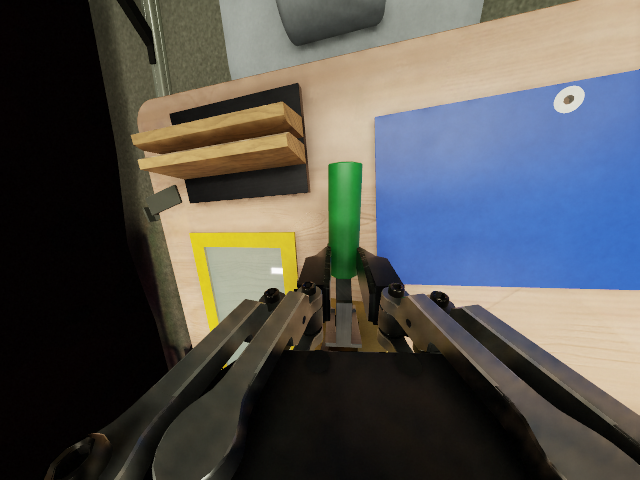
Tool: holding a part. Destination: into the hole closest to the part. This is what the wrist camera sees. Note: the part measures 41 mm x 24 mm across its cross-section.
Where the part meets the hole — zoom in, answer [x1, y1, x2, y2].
[130, 140, 470, 480]
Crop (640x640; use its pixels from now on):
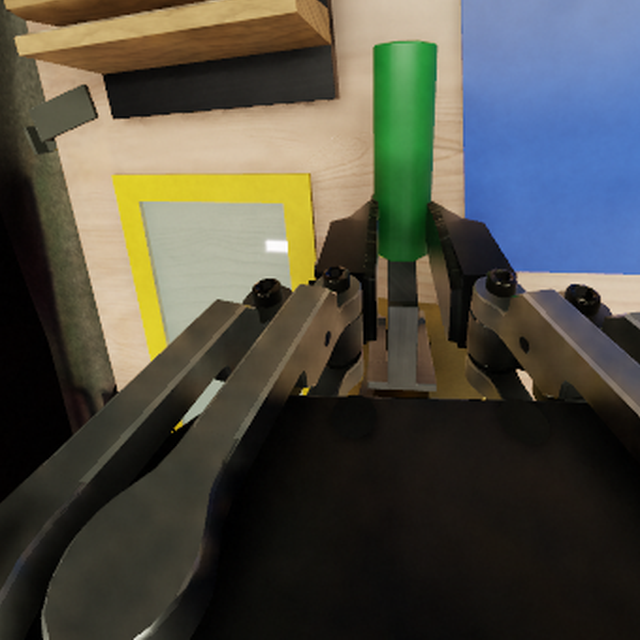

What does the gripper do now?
Twist the part 9° clockwise, as seen from its rear end. Then guide it straight in.

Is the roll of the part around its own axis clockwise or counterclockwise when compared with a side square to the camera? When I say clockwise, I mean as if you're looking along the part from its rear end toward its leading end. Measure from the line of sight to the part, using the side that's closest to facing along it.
counterclockwise

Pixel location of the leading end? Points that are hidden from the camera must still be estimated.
x=399, y=349

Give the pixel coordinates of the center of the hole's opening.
x=398, y=363

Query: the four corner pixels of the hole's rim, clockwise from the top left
x=377, y=328, x=431, y=335, x=427, y=411, x=357, y=399

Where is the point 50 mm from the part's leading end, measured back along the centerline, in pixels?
x=401, y=233

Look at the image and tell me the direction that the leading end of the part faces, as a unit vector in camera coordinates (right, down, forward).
[0.01, 0.97, 0.26]

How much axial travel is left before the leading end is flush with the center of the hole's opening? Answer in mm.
7 mm

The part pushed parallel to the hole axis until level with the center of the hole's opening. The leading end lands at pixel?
x=398, y=363

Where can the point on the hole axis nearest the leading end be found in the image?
x=398, y=349
